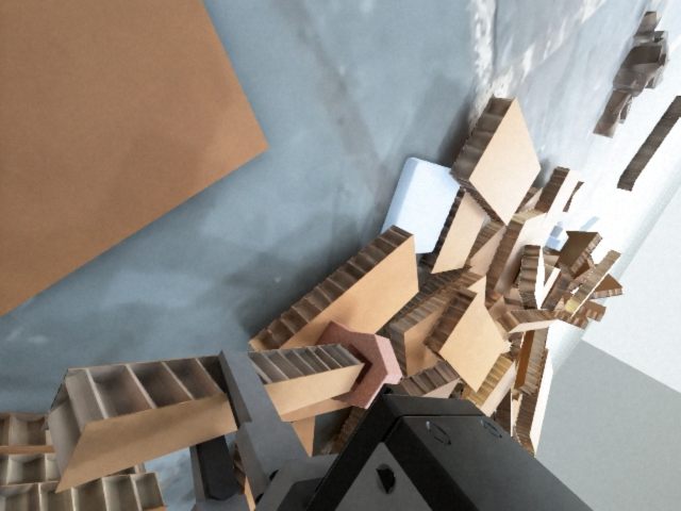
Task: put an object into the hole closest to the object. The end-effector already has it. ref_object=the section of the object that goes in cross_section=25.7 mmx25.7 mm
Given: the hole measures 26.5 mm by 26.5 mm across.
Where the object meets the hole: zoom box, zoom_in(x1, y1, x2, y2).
zoom_in(230, 280, 390, 440)
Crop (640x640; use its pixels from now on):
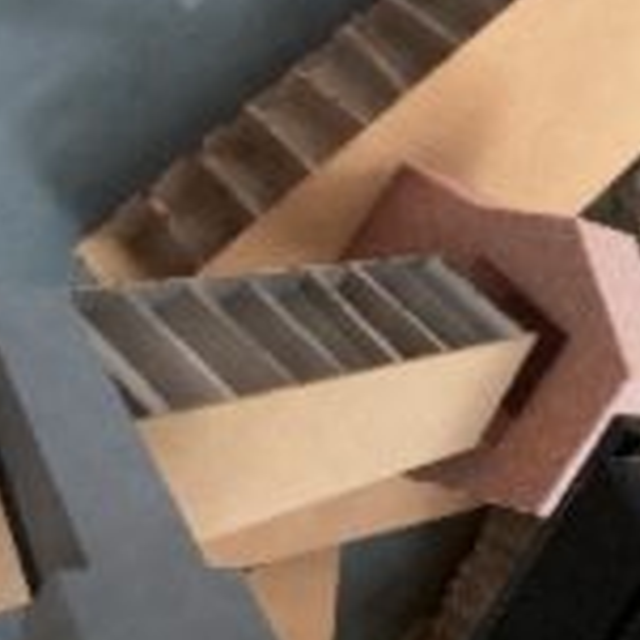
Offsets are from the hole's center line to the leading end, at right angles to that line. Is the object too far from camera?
Yes
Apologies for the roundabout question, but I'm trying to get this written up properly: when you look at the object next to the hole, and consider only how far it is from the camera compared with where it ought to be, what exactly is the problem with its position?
It's too far from the camera
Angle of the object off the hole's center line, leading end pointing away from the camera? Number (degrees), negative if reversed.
1
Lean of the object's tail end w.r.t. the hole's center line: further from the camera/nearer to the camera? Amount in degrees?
nearer, 1°
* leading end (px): x=459, y=347
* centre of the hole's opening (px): x=487, y=347
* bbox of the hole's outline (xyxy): [409, 251, 570, 450]
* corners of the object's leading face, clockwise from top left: x=443, y=253, x=538, y=334, x=475, y=446, x=385, y=360
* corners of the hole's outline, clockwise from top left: x=480, y=251, x=570, y=336, x=494, y=450, x=409, y=357
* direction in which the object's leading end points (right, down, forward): [0.54, 0.18, 0.82]
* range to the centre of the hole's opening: 26.4 cm
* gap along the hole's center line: 4.9 mm
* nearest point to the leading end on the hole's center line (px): x=474, y=346
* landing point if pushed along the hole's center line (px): x=471, y=349
